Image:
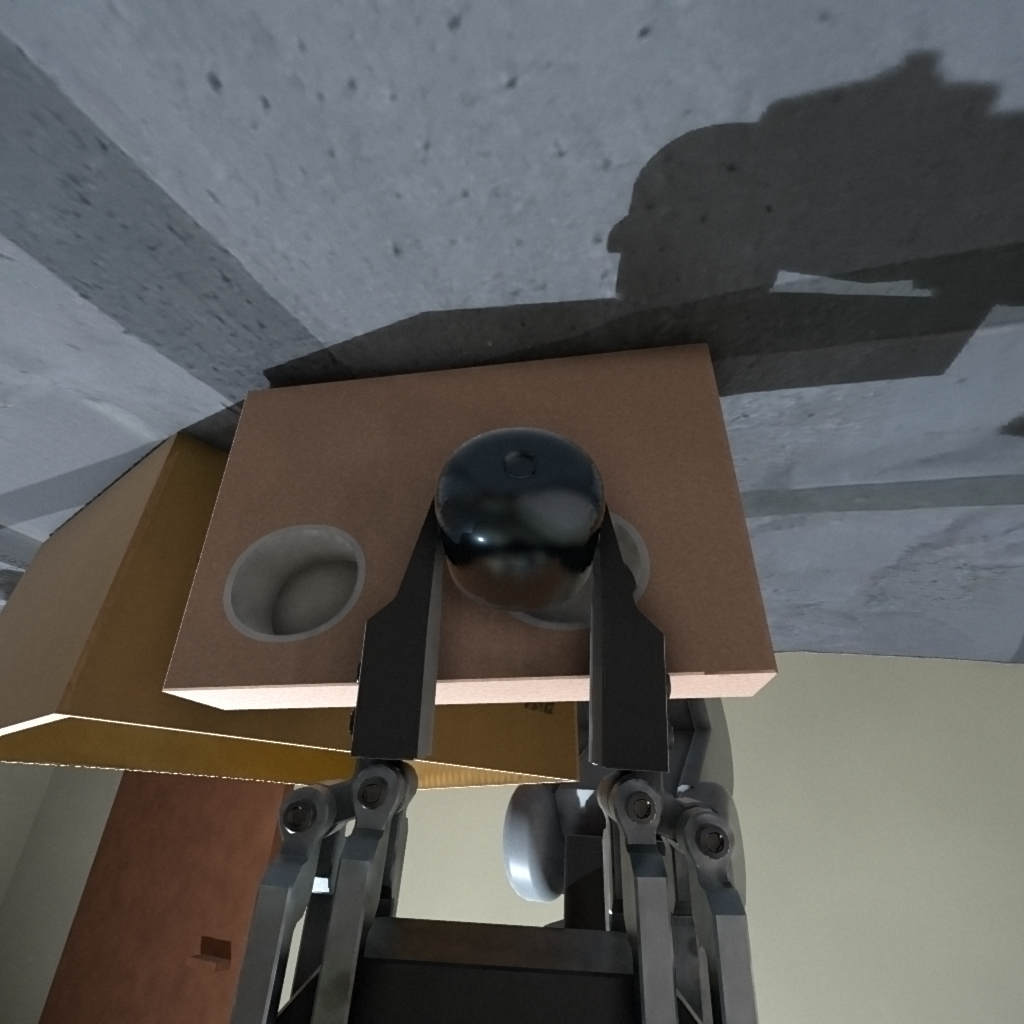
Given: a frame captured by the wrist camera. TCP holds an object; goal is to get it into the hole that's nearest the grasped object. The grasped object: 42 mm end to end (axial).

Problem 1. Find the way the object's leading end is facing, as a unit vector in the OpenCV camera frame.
[0.01, 0.49, 0.87]

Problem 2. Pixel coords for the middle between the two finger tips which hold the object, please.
(521, 493)

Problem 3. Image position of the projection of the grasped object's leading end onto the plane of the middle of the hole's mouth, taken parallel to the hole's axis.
(523, 566)

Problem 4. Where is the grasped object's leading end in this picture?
(519, 554)

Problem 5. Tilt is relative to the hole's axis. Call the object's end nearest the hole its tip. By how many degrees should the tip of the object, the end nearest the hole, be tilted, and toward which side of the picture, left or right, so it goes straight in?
8° to the right

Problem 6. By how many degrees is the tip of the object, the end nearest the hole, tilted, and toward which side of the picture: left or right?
8° to the left

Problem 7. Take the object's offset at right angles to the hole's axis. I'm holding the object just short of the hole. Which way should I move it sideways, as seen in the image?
Right.

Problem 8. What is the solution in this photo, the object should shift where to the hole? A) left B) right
B

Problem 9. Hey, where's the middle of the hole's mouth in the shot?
(568, 564)

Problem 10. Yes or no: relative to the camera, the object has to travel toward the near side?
Yes

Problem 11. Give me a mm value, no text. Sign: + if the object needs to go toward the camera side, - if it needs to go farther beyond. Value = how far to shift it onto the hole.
2.8

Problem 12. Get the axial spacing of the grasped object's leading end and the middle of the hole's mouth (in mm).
7.7

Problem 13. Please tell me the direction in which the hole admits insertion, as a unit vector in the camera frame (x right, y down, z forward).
[0.15, 0.47, 0.87]

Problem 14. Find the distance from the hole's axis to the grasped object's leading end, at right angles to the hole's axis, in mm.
11.9
